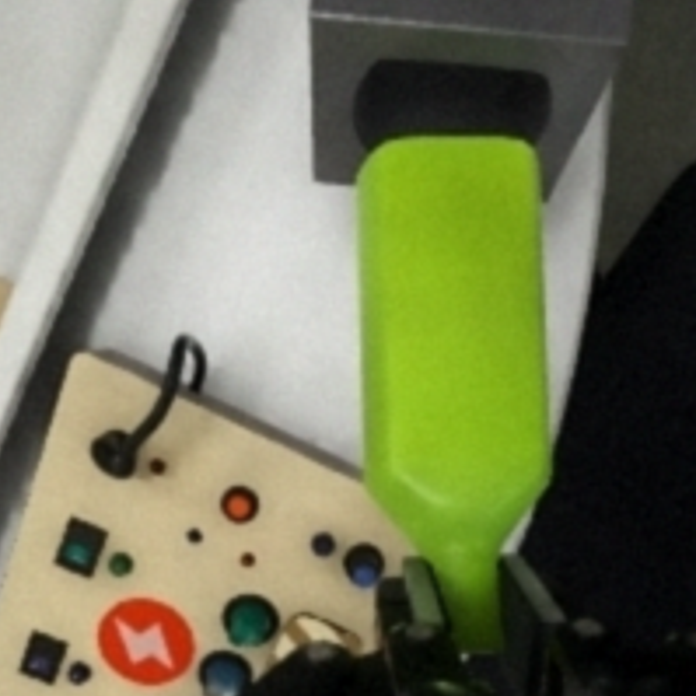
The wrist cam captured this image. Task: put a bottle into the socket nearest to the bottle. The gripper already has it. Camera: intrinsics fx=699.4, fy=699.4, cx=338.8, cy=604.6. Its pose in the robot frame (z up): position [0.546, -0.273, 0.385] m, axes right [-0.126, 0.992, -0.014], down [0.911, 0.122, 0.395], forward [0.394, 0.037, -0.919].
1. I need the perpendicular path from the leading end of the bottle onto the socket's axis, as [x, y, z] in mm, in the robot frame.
[0.1, 0.0, -0.2]
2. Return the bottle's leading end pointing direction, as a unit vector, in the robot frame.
[-0.87, -0.14, -0.47]
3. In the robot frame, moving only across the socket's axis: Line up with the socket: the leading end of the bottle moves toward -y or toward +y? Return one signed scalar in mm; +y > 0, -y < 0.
0.0
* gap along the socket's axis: 16.3 mm
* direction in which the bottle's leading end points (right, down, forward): [-0.02, -1.00, 0.08]
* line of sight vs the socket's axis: 51.7°
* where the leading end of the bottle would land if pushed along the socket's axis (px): (449, 117)
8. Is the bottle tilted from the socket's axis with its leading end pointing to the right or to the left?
left
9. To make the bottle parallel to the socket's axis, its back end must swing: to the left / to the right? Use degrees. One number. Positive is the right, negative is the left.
-5.7
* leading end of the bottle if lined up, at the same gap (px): (445, 180)
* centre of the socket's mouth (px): (449, 118)
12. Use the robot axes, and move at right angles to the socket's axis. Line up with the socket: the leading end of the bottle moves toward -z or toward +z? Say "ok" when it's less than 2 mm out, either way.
ok
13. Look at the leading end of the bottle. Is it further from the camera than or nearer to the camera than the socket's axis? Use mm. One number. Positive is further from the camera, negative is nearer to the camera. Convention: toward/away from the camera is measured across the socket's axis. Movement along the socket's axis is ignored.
-0.2
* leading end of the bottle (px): (445, 180)
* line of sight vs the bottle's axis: 54.4°
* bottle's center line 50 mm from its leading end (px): (452, 375)
